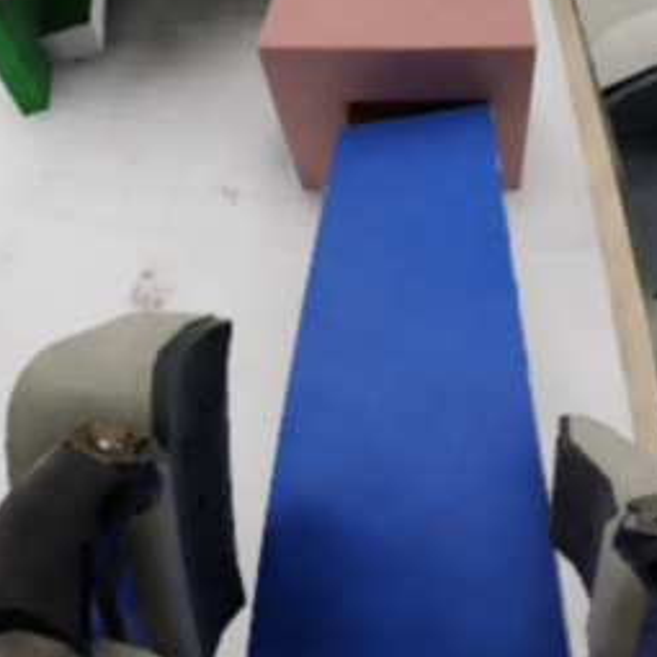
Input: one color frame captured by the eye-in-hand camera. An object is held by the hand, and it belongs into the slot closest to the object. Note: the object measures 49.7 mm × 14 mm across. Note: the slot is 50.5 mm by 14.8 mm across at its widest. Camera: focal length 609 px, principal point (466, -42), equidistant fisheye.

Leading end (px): (417, 132)
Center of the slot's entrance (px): (417, 115)
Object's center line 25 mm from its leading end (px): (415, 181)
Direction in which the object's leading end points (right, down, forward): [-0.05, -0.34, 0.94]
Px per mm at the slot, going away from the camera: 1.9
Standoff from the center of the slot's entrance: 7.1 mm
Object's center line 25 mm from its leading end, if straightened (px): (415, 196)
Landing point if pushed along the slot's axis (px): (417, 116)

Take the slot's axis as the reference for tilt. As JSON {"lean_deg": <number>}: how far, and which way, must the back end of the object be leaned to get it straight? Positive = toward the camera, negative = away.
{"lean_deg": -15}

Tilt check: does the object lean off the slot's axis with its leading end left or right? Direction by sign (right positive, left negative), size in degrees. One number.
0

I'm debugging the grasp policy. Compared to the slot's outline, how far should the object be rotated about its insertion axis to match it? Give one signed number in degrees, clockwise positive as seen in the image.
10°

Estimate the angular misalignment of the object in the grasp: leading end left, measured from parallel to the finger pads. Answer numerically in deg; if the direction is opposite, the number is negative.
0
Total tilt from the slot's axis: 15 degrees
